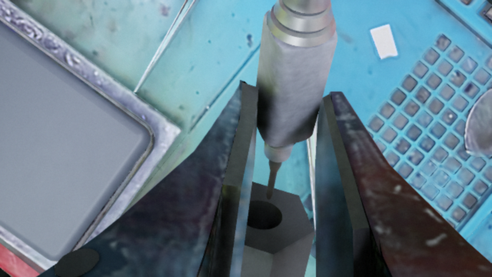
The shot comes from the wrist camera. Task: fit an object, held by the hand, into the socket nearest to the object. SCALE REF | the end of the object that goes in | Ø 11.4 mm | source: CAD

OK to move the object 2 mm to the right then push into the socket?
No. That move goes the wrong way. Tilt the object's tail end 21° away from the viewer, pivoting on its leading end. Shift the object 2 mm to the left. Then guide it straight in.
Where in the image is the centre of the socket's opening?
[260, 214]
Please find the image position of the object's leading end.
[268, 198]
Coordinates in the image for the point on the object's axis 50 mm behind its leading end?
[288, 92]
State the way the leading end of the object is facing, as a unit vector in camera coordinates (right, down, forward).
[-0.06, 0.60, 0.80]
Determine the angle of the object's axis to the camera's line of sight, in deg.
31°
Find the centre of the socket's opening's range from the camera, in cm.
17.4 cm
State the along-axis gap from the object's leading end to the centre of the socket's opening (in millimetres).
7 mm
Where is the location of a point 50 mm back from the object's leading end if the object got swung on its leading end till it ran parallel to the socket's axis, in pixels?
[294, 50]
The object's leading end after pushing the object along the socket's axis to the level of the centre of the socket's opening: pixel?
[265, 216]
